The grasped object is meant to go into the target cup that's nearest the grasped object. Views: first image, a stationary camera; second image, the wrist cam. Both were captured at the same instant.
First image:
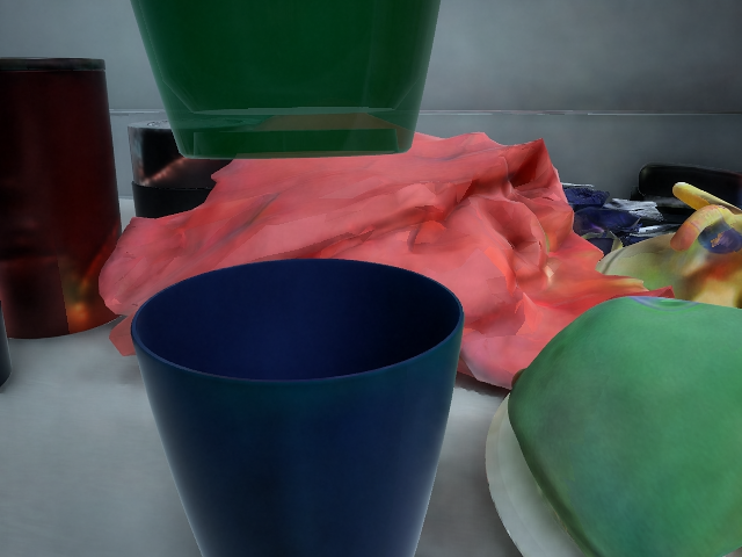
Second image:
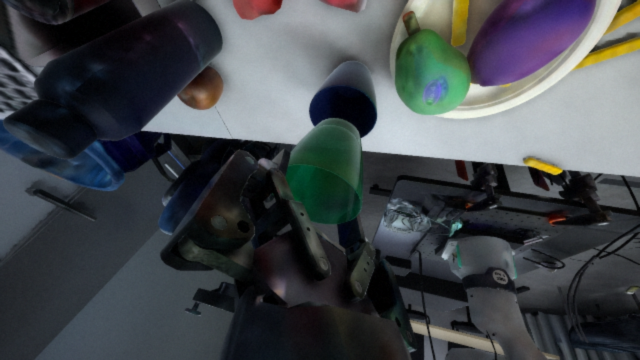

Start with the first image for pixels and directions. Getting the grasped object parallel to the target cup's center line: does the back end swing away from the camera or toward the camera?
Toward
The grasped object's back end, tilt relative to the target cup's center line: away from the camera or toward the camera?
Away
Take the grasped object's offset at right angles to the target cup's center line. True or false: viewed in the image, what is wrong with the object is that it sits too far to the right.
True
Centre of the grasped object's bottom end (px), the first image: x=298, y=154
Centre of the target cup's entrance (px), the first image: x=302, y=308
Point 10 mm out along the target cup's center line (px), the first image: x=300, y=268
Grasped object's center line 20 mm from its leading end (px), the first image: x=293, y=60
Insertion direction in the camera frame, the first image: [0.01, 0.95, 0.31]
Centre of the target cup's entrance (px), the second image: x=342, y=116
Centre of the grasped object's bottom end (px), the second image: x=336, y=138
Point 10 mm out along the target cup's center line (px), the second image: x=340, y=121
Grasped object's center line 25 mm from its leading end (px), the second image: x=331, y=154
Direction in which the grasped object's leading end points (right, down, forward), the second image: [0.26, -0.73, 0.63]
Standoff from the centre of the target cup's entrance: 37 mm
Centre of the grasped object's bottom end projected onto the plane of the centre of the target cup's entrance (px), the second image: x=342, y=116
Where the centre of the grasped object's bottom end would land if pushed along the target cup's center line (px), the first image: x=305, y=308
